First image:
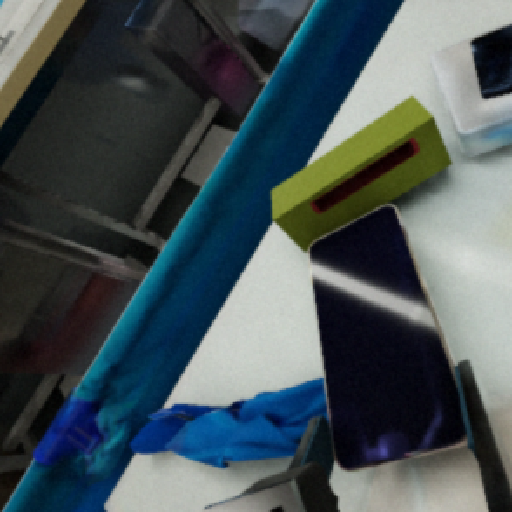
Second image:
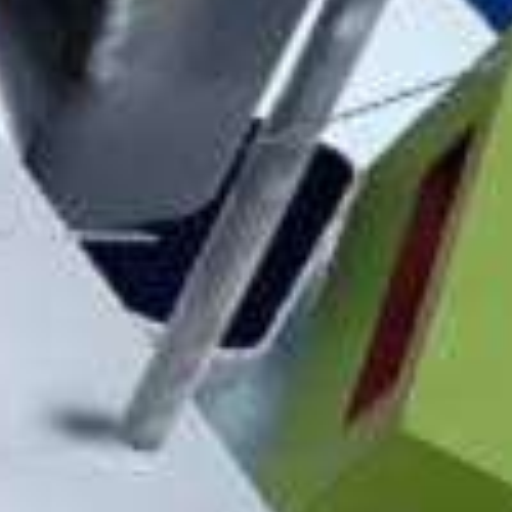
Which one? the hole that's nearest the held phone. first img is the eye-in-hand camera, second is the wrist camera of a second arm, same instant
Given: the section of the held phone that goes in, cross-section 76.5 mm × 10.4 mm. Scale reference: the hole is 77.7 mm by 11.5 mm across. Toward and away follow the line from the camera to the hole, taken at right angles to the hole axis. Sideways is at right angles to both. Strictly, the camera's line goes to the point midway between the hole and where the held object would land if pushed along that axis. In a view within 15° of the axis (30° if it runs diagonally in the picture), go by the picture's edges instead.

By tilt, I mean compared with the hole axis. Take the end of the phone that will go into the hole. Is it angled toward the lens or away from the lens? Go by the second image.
Toward the lens
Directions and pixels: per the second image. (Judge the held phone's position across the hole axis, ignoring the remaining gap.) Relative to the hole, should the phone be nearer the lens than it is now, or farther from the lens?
Nearer
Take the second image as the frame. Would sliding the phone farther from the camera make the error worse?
Yes
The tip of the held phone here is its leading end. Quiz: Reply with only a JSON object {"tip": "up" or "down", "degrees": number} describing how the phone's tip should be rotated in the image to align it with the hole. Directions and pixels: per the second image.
{"tip": "down", "degrees": 4}
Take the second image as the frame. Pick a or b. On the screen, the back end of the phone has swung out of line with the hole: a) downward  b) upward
a
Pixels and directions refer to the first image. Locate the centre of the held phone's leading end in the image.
(350, 226)
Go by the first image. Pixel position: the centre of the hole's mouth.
(363, 178)
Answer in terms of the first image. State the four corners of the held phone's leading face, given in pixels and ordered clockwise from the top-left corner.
(310, 241), (387, 201), (393, 209), (317, 247)
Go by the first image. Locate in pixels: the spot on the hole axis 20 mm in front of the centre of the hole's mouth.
(370, 193)
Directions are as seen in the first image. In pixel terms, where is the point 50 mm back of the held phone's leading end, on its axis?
(363, 280)
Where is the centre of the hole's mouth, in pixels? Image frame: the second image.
(411, 272)
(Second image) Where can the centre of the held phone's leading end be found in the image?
(304, 283)
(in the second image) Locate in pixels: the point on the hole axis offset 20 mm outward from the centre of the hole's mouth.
(311, 221)
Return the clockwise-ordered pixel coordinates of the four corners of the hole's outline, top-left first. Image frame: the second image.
(424, 173), (476, 123), (396, 380), (343, 427)
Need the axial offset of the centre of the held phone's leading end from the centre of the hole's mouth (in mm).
4.5 mm
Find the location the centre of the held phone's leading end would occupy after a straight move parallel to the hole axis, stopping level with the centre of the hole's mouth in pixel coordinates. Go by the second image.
(325, 293)
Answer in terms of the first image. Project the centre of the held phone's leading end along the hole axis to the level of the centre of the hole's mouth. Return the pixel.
(349, 222)
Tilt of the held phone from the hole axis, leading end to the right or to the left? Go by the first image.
right
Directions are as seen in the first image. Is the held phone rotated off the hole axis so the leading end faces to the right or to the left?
right
